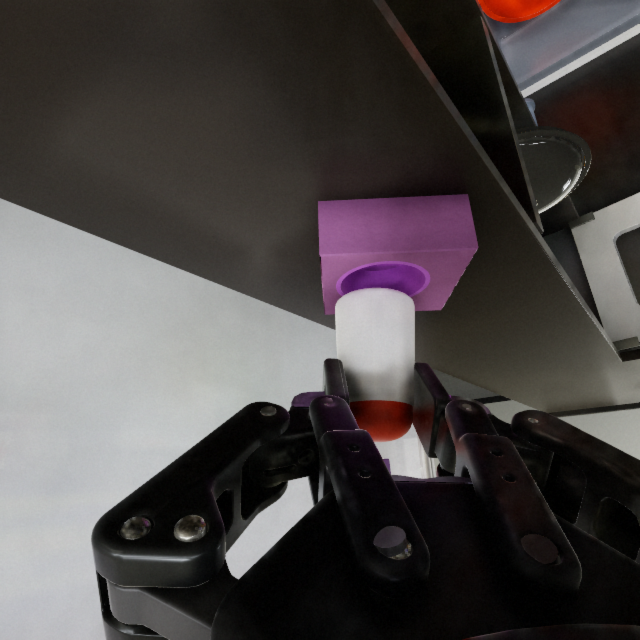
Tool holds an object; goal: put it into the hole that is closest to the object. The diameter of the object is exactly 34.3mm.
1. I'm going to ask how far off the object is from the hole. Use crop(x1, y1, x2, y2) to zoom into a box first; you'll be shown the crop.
crop(240, 220, 480, 460)
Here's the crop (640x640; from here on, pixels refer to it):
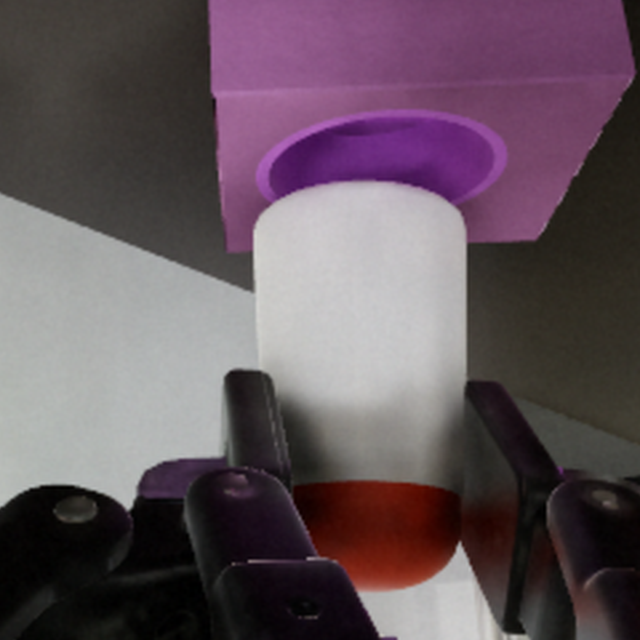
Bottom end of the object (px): (357, 221)
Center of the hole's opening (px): (380, 172)
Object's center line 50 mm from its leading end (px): (364, 530)
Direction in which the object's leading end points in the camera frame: [0.03, -0.93, 0.37]
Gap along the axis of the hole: 4 mm
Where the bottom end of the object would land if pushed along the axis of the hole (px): (356, 202)
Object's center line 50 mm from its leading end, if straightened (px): (383, 530)

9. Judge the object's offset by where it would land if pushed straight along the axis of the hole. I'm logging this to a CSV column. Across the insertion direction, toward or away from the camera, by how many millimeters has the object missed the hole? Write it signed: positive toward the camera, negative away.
-10
